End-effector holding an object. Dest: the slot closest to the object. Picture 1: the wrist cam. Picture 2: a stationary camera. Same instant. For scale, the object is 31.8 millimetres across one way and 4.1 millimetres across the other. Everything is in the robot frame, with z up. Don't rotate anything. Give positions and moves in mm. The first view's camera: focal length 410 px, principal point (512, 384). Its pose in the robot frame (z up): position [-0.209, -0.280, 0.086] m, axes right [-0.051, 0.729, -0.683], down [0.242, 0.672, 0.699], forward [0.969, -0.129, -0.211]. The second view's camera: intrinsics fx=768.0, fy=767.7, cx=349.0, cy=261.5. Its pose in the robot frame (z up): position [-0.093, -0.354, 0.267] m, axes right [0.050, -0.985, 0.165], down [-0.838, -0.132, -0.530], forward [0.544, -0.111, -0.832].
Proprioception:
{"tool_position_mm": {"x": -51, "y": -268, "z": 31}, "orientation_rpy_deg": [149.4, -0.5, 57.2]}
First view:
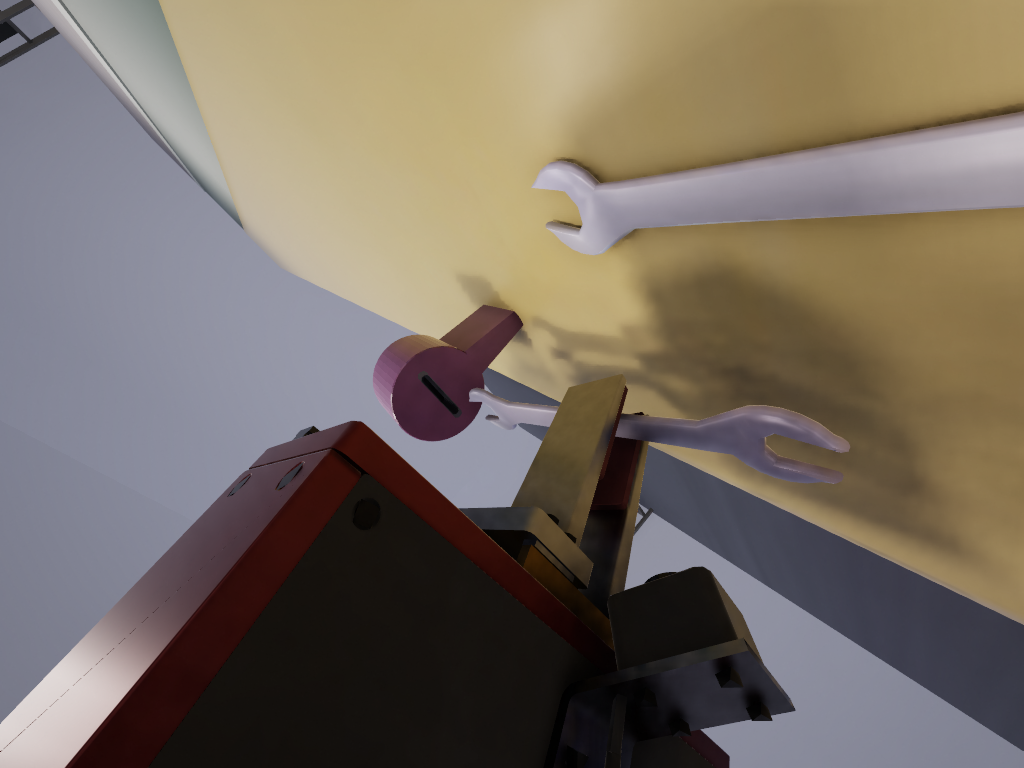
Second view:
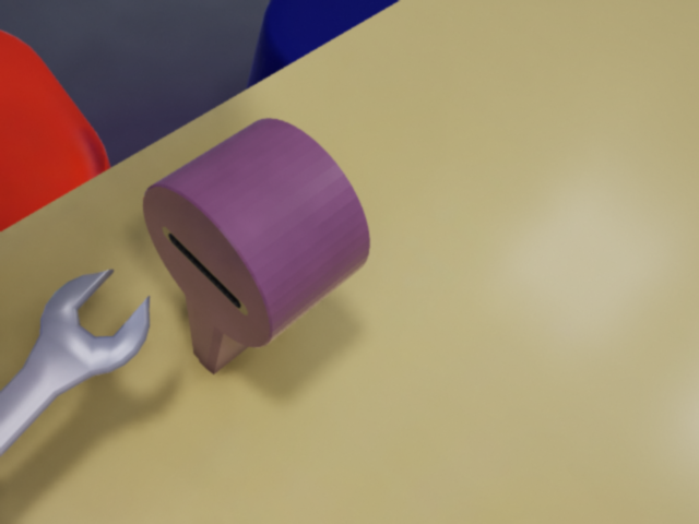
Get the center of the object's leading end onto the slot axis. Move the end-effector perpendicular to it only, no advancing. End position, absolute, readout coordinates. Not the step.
{"x": -61, "y": -279, "z": 41}

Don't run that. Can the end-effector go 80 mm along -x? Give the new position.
{"x": -131, "y": -268, "z": 31}
